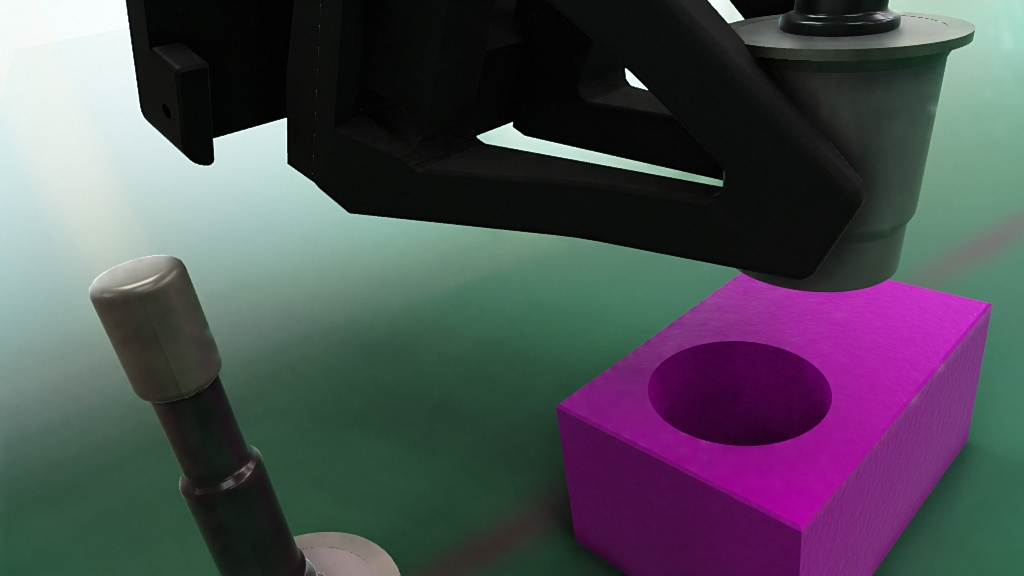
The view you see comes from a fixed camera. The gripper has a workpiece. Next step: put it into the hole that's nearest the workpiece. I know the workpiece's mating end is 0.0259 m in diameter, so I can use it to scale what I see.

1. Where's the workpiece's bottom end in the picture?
(807, 255)

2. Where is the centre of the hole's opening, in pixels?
(736, 387)

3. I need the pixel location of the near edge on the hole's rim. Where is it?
(731, 445)

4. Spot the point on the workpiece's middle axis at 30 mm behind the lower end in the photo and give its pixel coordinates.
(834, 48)

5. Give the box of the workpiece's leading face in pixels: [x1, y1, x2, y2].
[723, 223, 898, 293]

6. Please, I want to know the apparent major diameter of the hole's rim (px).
184 px

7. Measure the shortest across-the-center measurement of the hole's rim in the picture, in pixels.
105 px

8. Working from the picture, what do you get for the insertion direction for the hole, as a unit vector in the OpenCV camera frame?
[0.14, 0.88, 0.45]

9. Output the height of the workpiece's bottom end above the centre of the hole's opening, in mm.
24.7 mm

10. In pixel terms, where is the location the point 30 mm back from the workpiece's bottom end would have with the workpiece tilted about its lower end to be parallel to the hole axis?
(817, 49)

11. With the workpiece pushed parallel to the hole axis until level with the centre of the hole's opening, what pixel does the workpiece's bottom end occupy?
(801, 388)

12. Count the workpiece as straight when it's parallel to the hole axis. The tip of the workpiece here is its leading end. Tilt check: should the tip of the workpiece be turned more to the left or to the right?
right

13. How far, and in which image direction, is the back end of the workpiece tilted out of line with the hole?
4° to the right

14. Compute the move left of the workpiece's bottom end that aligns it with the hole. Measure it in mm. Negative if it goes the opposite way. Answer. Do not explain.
10.2

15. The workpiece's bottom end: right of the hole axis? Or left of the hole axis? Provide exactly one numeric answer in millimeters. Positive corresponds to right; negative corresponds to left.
10.2
